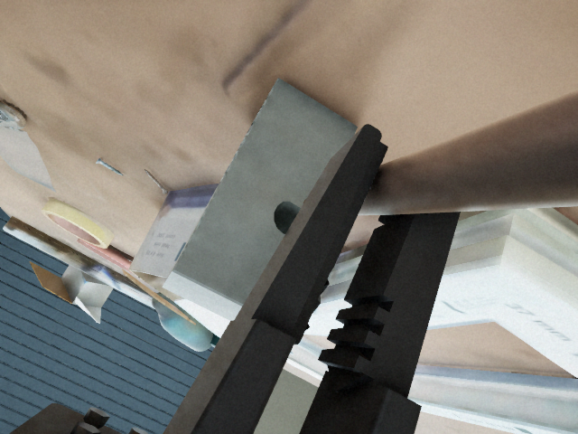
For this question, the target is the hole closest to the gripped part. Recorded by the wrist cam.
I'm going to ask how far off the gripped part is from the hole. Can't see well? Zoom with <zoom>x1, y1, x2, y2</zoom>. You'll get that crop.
<zoom>240, 160, 340, 260</zoom>
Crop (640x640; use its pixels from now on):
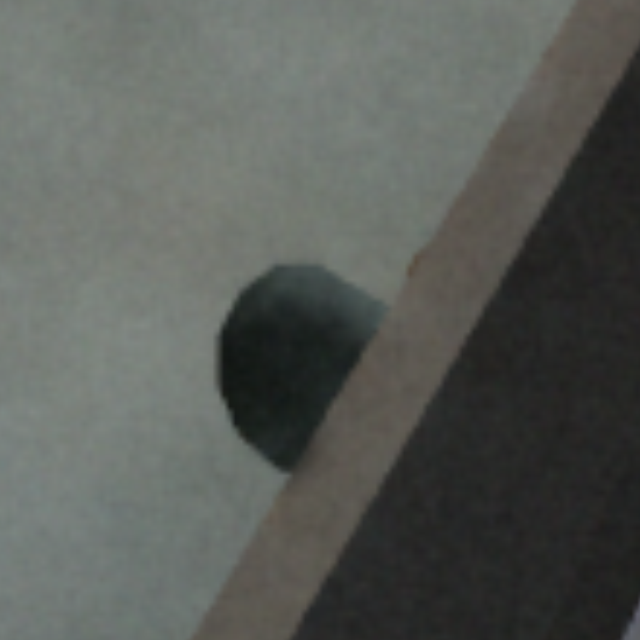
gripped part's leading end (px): (449, 290)
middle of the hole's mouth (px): (317, 369)
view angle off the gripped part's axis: 12°
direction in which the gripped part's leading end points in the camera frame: [-0.15, 0.02, 0.99]
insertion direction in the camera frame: [-0.33, 0.26, 0.91]

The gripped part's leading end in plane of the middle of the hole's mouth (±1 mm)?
no
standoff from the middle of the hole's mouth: 12 mm
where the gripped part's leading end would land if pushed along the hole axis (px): (370, 349)
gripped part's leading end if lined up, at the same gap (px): (394, 311)

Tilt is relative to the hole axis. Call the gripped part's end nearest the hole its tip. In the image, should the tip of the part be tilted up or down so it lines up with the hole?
down

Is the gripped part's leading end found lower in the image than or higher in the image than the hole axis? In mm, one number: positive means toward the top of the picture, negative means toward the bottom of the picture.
2

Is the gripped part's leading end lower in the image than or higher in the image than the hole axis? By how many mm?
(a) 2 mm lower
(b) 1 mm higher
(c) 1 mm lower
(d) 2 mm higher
d

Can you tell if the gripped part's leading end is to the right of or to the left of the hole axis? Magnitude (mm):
right, 3 mm
